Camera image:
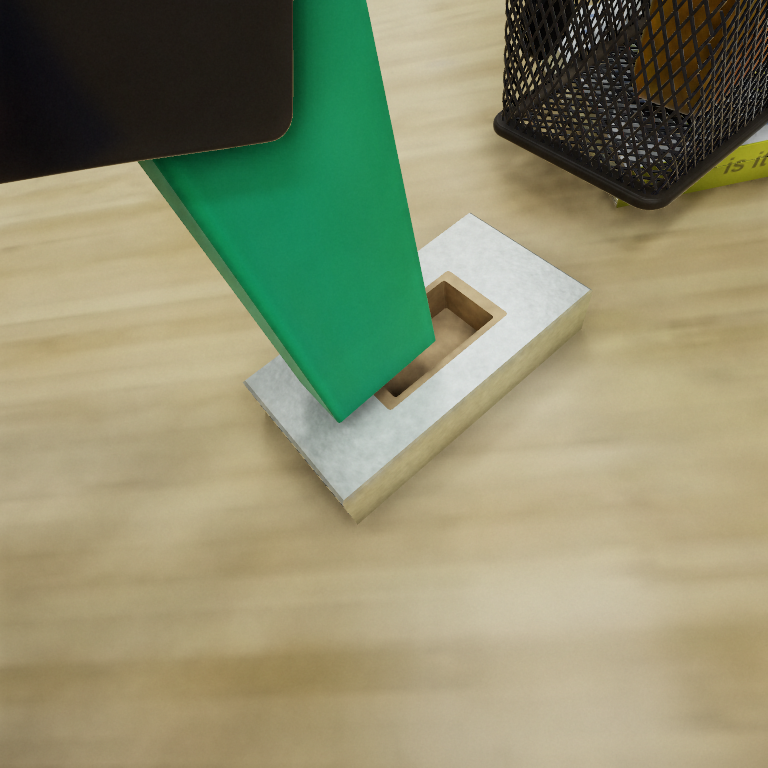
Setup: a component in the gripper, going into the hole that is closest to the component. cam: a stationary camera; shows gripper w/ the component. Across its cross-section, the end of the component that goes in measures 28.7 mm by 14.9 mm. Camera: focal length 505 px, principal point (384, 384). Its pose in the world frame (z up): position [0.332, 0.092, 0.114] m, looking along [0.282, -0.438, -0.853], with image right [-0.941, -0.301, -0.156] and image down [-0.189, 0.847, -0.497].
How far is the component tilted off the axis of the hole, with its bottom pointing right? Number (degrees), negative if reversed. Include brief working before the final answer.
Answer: Bottom at (368, 362)
50 mm back along its center line: (289, 183)
If it were straight, that would be at (303, 172)
The difference has a component of 16.0 px left
At about 7.09 px/mm, that's 16.0 / 7.09 = 2.3 mm
Its top leans asin(2.3 / 50) = 3° that way, so its bottom points right
Answer: +3
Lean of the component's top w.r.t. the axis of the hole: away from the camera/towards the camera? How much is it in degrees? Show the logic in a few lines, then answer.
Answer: Bottom at (368, 362)
50 mm back along its center line: (289, 183)
If it were straight, that would be at (303, 172)
The difference has a component of 6.6 px towards the camera
At about 4.48 px/mm, that's 6.6 / 4.48 = 1.5 mm
Its top leans asin(1.5 / 50) = 2° that way, so its bottom points away from the camera
Answer: towards, 2°
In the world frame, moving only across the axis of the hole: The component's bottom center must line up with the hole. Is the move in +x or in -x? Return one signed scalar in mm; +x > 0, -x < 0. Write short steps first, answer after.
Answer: Move right ≈ 13.4 mm, along [-0.88, -0.48, 0.00]
Move away from the camera ≈ 6.2 mm, along [0.48, -0.88, 0.00]
x: 13.4 × -0.88 + 6.2 × 0.48 = -8.8 mm
Answer: -8.8
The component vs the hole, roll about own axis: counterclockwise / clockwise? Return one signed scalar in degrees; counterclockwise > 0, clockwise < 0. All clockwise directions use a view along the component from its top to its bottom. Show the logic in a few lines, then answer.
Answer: Across its bottom, its midline runs from (319, 403) to (414, 322)
Matched to the hole, that would run from (319, 403) to (415, 322)
So it's rolled about 0°
Answer: 0
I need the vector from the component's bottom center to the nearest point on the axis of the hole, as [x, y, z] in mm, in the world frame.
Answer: [-8.8, -11.8, 0.0]
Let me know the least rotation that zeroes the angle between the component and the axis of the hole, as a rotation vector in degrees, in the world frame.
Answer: [3, -1, 0]
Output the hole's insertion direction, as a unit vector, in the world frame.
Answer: [0.00, 0.00, -1.00]
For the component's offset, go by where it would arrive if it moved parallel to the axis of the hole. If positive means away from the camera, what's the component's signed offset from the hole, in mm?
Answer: -6.2 mm
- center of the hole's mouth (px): (421, 335)
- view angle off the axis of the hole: 36°
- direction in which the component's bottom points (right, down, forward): [0.19, 0.46, 0.87]
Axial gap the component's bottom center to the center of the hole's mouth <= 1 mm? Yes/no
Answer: no
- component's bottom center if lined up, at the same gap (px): (419, 326)
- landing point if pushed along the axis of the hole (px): (371, 370)
